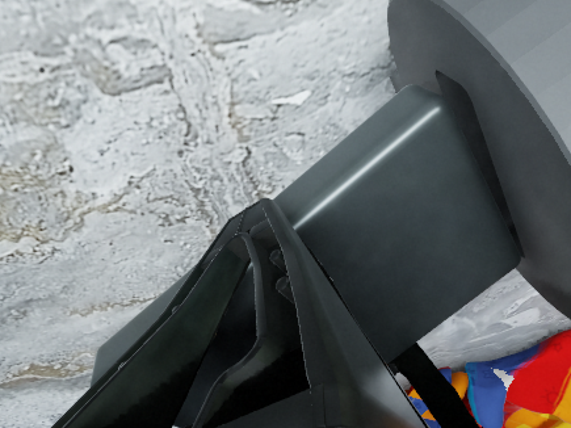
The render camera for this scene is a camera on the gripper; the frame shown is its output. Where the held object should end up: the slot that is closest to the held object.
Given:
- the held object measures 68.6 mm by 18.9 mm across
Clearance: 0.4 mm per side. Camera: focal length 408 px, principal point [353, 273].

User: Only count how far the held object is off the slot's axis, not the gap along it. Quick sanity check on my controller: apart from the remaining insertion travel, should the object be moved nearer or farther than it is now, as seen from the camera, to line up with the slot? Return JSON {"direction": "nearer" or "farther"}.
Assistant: {"direction": "farther"}
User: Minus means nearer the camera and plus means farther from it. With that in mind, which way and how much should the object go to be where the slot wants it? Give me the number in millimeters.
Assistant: +5.9 mm
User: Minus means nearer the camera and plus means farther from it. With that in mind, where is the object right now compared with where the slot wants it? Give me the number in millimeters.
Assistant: -5.9 mm
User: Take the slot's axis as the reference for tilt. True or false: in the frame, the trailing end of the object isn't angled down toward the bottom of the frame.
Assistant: False
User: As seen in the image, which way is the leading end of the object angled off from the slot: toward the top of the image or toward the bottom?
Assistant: top
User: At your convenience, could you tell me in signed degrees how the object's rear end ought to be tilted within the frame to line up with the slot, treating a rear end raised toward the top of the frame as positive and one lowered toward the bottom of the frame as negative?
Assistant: +5°
